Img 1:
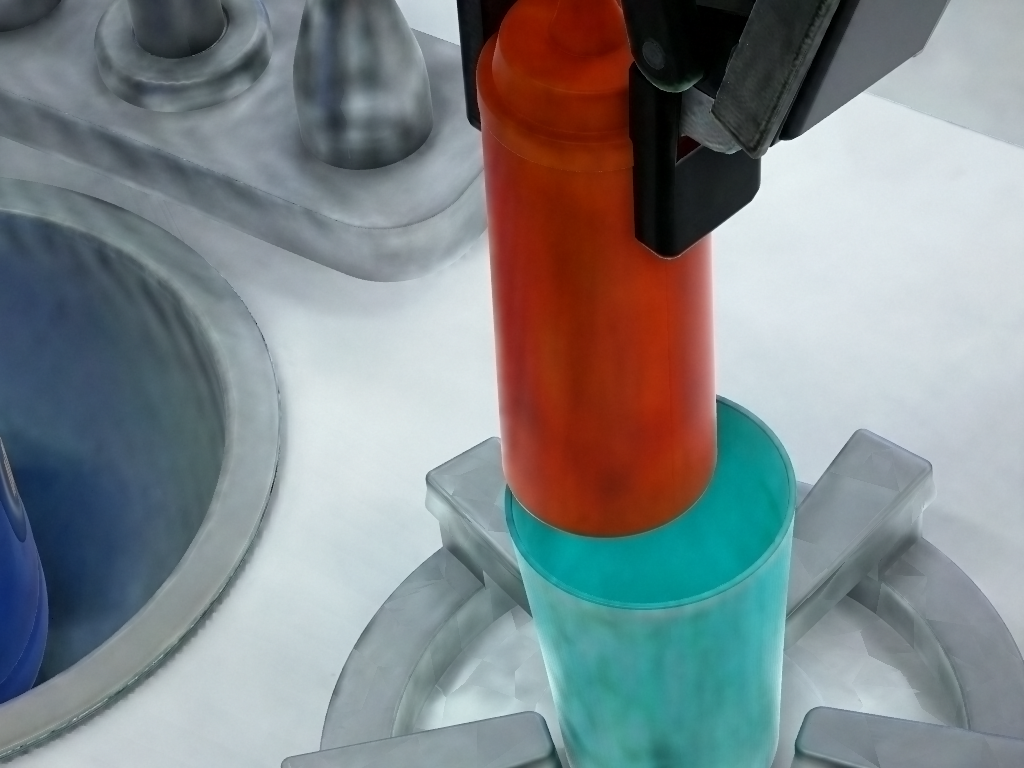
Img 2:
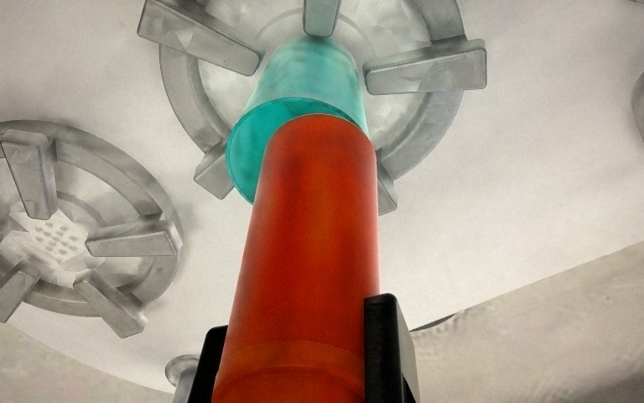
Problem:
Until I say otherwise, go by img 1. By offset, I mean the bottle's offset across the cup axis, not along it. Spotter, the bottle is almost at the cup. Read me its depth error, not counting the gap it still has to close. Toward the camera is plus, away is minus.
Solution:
-5.2 mm

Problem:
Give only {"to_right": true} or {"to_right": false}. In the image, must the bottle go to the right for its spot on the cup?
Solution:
{"to_right": true}
